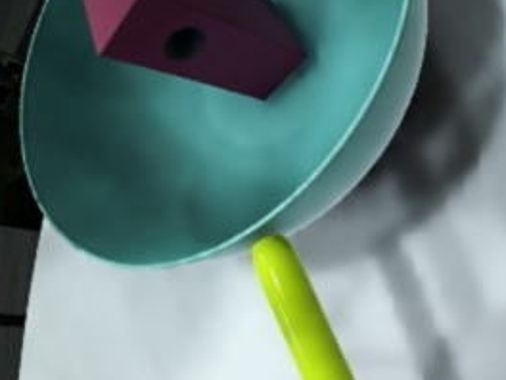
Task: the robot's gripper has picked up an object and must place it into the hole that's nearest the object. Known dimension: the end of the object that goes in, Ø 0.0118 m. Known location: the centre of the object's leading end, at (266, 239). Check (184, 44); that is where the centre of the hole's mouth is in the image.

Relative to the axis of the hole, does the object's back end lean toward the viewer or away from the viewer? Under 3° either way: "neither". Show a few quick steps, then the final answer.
If it were straight, the object would be seen about 70° from end-on
It's seen about 77° from end-on
Its back end leans 77 - 70 = 7° away from the viewer, so its leading end points toward the viewer
Answer: Away
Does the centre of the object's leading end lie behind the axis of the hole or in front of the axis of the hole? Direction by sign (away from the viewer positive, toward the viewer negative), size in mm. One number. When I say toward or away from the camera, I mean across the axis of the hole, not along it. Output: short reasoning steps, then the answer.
Leading end at (266, 239), hole at (184, 44)
Gap along the axis ≈ 75.1 mm
Pushed straight in, it lands at (179, 45)
Its miss has a component of 1.3 px toward the viewer
Scale that way ≈ 2.08 px/mm
Offset = 1.3 / 2.08 = 0.6 mm
Answer: -0.6
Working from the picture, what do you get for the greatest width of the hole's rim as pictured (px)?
39 px
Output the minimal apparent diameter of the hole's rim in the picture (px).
27 px
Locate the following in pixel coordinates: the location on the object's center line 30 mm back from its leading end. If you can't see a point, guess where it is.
(315, 347)
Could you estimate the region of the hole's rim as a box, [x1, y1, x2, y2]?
[165, 28, 203, 58]
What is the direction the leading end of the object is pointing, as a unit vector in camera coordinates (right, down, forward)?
[-0.40, -0.87, 0.27]
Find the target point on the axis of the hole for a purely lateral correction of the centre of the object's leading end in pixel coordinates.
(273, 237)
